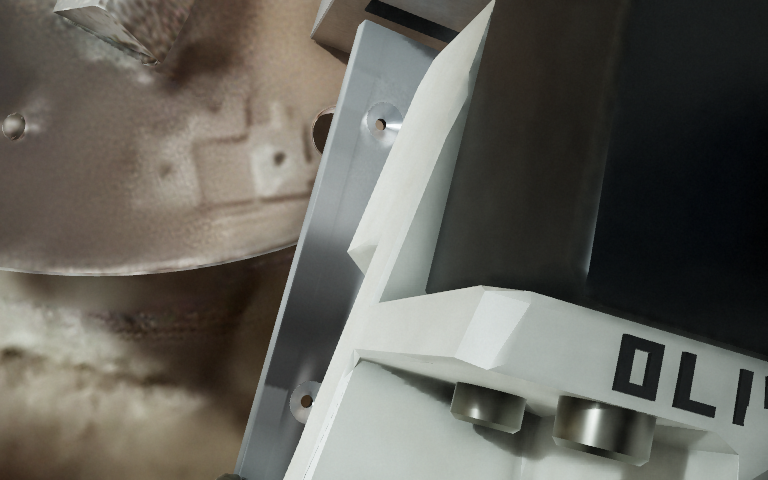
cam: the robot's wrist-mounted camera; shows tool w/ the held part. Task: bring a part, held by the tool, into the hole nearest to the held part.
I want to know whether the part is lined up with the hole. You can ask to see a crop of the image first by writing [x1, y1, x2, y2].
[200, 0, 640, 440]
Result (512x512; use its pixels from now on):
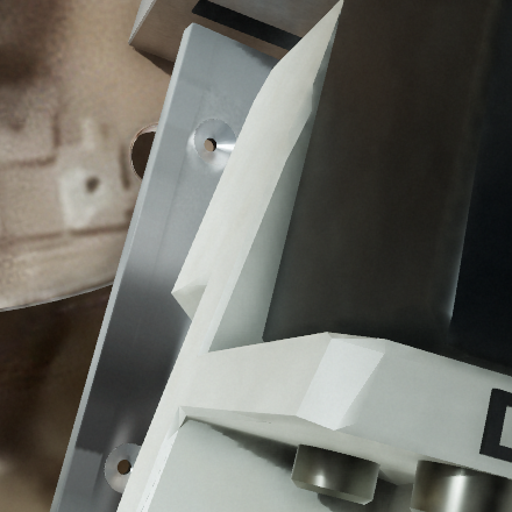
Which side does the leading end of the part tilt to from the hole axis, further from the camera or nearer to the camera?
Further
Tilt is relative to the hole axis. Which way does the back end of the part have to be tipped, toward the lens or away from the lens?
Away from the lens
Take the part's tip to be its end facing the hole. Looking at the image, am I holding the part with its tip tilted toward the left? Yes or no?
Yes
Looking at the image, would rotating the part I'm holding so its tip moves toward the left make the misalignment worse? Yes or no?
Yes
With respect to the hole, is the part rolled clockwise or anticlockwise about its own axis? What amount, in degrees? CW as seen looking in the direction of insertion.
7 deg clockwise
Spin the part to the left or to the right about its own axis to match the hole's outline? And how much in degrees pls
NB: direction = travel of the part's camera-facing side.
7 deg left
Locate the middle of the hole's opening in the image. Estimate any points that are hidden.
[258, 29]
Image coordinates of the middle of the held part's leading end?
[237, 45]
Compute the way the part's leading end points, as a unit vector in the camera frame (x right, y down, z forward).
[0.25, -0.95, 0.18]
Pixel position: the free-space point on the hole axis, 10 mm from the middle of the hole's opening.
[244, 77]
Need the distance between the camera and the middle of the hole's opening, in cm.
19.1 cm
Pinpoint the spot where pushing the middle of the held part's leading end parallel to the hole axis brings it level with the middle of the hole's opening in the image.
[244, 24]
